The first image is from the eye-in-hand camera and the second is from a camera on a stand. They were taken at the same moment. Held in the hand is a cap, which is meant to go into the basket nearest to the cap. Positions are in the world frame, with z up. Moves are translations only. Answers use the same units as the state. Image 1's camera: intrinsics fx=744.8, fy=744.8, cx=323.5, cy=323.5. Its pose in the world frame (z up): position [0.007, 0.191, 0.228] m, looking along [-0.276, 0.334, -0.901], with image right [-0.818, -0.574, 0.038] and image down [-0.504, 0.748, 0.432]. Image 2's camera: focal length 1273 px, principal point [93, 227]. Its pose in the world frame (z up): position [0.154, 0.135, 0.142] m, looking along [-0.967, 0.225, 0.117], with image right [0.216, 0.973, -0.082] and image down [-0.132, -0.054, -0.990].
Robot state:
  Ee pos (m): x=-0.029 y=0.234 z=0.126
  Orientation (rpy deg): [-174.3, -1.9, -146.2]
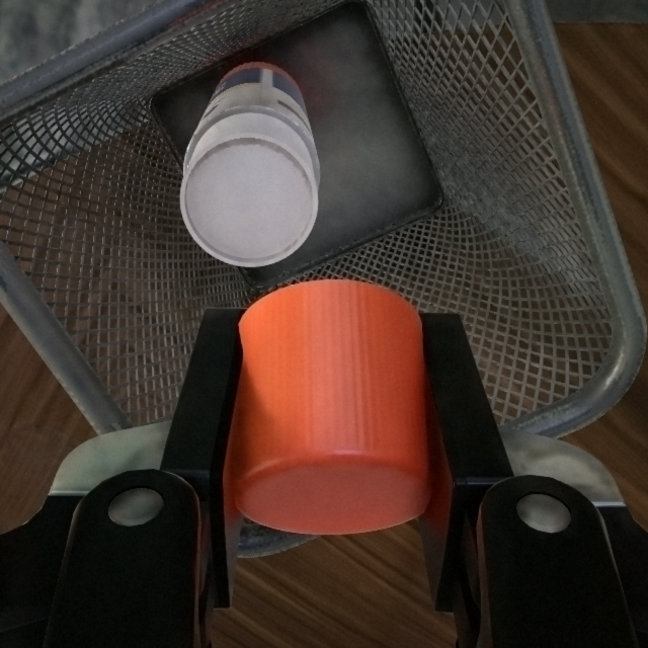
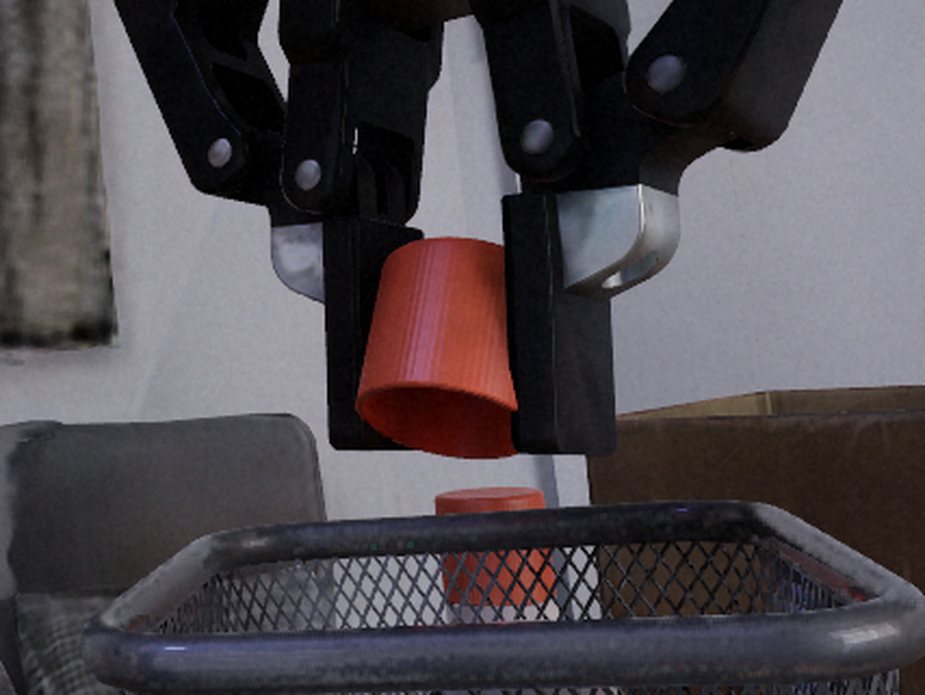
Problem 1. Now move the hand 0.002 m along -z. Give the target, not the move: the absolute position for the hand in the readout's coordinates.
x=-0.029 y=0.234 z=0.124
